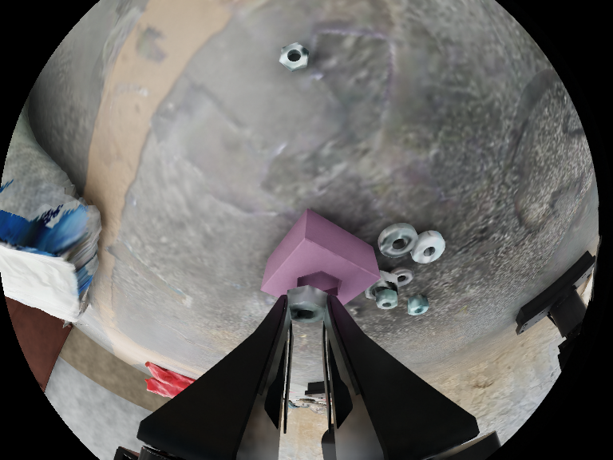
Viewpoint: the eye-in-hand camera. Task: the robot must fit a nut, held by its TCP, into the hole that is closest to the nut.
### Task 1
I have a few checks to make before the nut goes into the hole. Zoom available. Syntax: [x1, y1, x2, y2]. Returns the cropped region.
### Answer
[250, 230, 380, 360]
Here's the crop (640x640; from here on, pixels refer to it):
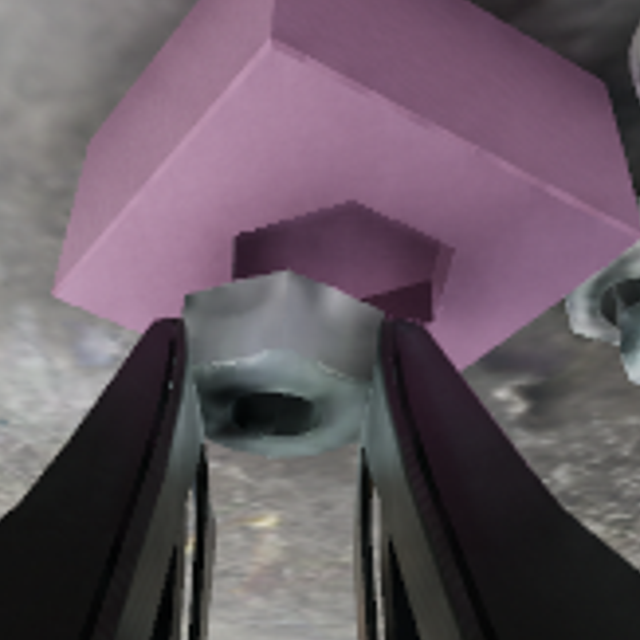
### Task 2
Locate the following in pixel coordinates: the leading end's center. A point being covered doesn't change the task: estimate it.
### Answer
[281, 328]
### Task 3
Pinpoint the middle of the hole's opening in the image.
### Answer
[338, 282]
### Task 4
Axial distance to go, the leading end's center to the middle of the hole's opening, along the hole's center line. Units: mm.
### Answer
5.8 mm
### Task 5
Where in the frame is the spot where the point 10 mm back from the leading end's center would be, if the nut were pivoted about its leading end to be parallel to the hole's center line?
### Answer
[276, 414]
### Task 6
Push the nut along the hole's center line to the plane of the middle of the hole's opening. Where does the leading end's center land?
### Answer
[284, 282]
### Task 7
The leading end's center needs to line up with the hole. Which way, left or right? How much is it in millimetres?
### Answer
right, 5.5 mm
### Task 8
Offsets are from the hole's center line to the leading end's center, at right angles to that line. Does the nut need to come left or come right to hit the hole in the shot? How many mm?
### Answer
Right, 5.5 mm
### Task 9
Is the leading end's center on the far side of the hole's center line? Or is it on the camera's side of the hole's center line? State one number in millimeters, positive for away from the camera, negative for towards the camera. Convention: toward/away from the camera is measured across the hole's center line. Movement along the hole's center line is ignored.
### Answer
0.3
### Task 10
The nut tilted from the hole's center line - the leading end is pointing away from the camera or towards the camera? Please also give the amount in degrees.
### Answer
towards, 2°
